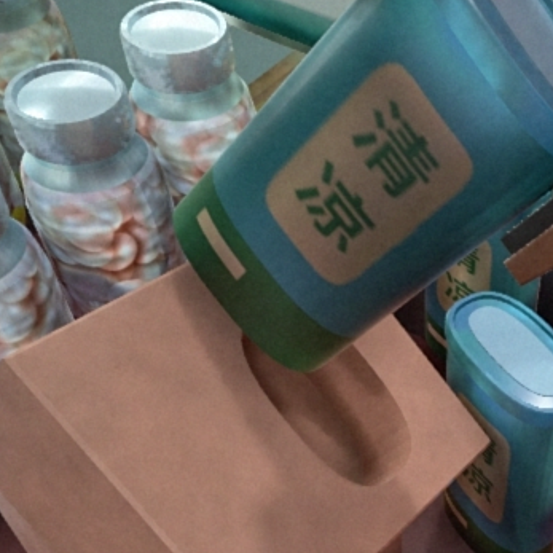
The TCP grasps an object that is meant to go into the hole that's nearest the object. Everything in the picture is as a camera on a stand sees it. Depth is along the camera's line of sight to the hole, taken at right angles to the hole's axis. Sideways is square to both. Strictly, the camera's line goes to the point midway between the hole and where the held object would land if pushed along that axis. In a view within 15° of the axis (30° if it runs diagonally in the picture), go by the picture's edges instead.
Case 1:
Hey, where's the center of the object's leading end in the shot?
(258, 282)
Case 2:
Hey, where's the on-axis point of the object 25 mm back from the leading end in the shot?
(330, 215)
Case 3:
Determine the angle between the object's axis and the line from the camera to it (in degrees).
43
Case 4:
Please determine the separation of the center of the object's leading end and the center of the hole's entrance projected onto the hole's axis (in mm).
7.5
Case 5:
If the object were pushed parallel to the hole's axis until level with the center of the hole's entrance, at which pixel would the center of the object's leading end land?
(242, 300)
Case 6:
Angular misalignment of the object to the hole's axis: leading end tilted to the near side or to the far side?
near side
